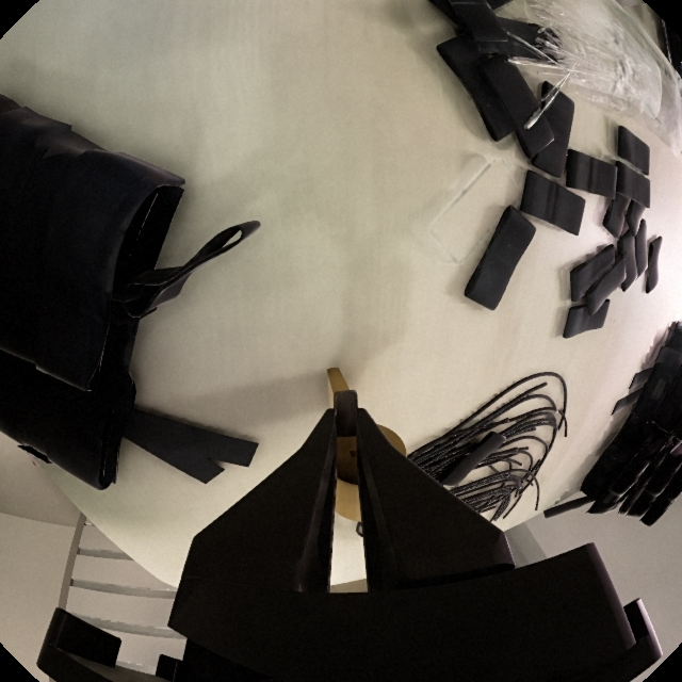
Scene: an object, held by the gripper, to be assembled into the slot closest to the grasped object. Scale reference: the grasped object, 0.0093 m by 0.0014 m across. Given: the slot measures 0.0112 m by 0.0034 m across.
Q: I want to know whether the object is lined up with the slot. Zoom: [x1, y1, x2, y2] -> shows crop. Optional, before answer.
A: [280, 360, 400, 480]
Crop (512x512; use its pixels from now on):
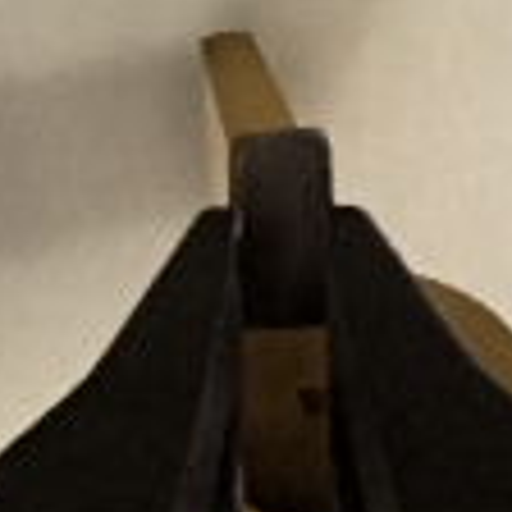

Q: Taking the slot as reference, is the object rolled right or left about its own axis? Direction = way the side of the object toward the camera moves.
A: left

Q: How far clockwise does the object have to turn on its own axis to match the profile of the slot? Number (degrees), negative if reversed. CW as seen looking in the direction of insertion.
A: -12

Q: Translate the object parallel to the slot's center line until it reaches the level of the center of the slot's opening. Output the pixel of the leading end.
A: [285, 377]

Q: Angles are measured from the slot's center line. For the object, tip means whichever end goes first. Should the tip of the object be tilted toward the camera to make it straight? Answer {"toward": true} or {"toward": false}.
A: {"toward": false}

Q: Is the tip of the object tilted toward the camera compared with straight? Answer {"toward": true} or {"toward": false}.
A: {"toward": true}

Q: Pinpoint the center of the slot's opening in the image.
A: [361, 391]

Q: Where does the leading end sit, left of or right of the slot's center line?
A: left

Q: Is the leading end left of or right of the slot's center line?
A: left

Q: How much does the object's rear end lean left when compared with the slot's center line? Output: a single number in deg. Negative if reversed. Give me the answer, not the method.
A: 1

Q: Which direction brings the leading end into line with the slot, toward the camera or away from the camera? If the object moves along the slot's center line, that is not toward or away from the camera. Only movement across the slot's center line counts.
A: toward

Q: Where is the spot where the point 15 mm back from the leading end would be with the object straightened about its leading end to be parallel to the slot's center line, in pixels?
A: [280, 199]

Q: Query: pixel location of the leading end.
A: [283, 323]

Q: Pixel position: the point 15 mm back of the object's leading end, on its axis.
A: [278, 185]
